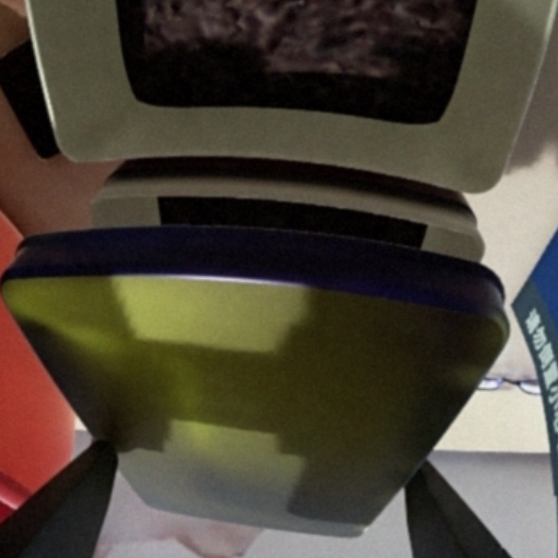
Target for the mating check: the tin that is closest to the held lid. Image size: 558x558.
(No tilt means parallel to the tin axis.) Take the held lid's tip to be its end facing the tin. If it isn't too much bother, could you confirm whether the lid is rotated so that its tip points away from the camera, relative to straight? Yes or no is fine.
Yes
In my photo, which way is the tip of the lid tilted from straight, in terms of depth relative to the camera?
Away from the camera
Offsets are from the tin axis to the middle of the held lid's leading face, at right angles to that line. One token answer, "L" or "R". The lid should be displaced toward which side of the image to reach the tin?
R
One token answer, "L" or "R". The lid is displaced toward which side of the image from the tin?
L
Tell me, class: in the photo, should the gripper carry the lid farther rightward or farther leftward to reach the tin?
It should carry it farther rightward.
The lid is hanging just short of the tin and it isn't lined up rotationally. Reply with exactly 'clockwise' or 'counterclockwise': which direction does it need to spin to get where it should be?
clockwise
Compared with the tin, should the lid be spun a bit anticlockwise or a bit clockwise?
clockwise
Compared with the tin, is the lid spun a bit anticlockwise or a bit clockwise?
anticlockwise
